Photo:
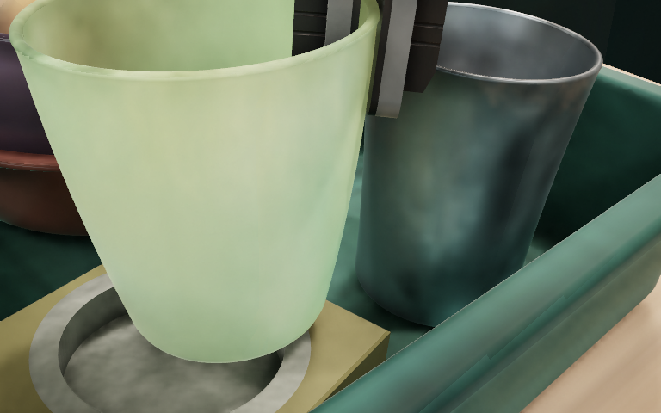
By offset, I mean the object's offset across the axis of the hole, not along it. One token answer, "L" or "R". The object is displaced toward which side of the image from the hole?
R
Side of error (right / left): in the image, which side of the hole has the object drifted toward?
Right
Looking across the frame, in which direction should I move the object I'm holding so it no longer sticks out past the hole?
To the left.
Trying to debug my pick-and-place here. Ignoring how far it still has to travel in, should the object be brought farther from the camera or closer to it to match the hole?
Closer
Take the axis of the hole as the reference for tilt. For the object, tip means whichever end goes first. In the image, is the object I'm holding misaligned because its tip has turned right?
Yes
